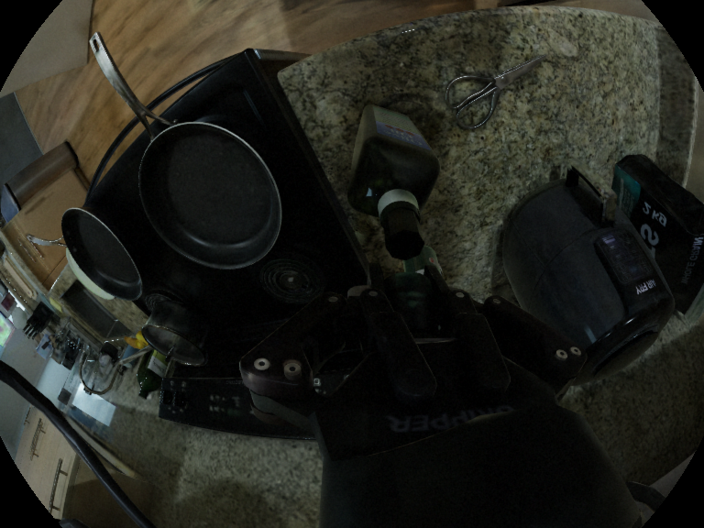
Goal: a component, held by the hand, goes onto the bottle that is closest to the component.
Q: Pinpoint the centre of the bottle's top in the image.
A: (405, 245)
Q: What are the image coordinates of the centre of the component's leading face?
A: (405, 288)
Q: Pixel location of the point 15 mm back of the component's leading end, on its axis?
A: (407, 310)
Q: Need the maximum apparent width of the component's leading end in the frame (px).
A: 53
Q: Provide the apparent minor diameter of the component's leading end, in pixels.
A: 30
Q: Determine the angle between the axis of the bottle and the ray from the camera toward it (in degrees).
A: 38.9
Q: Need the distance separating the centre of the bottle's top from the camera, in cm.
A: 17.5 cm
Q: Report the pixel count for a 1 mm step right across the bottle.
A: 1.5
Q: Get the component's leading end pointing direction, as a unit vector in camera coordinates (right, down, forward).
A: [0.02, -0.76, 0.65]
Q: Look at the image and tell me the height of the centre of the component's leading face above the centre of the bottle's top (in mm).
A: 30
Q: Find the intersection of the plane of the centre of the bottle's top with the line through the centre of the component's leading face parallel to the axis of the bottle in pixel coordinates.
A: (400, 254)
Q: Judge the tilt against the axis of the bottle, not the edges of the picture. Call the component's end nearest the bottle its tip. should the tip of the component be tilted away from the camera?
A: yes
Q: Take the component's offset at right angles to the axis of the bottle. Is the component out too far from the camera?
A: Yes
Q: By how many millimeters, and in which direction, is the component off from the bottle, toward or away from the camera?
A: 7 mm away from the camera
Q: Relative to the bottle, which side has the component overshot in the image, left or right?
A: Left
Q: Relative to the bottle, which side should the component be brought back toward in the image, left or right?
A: Right
